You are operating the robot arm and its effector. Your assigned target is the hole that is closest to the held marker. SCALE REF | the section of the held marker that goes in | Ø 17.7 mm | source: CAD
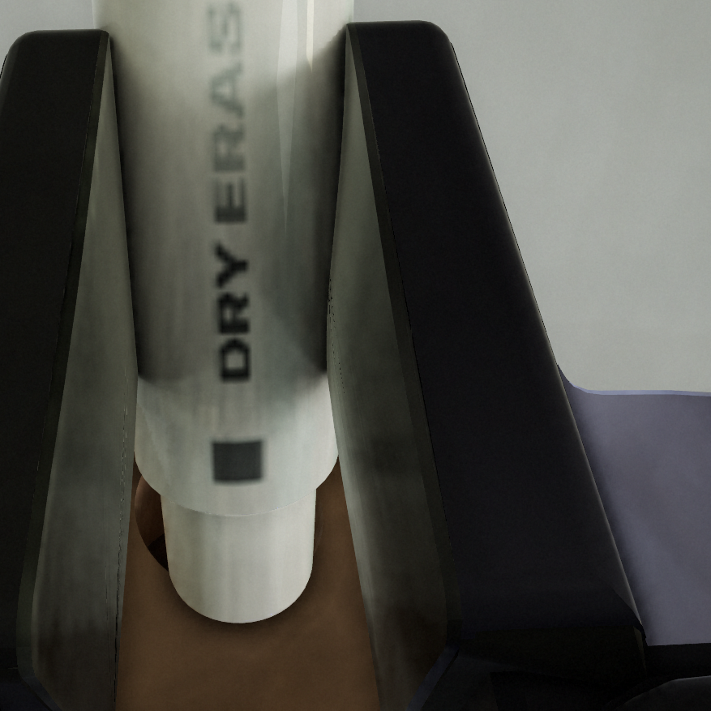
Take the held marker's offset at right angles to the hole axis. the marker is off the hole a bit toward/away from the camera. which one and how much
toward, 9.6 mm
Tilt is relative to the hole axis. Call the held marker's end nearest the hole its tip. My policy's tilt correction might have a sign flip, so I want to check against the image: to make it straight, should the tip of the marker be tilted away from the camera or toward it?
The tip should be tilted away from the camera.
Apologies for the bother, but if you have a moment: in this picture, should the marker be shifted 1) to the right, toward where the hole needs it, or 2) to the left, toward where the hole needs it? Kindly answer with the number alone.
2
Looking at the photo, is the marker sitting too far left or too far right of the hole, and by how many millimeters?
Too far right, 2.3 mm
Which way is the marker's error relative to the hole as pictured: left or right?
Right
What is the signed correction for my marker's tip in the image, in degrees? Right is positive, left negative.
-10°
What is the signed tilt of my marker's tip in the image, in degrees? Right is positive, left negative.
10°
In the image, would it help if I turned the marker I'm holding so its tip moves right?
No
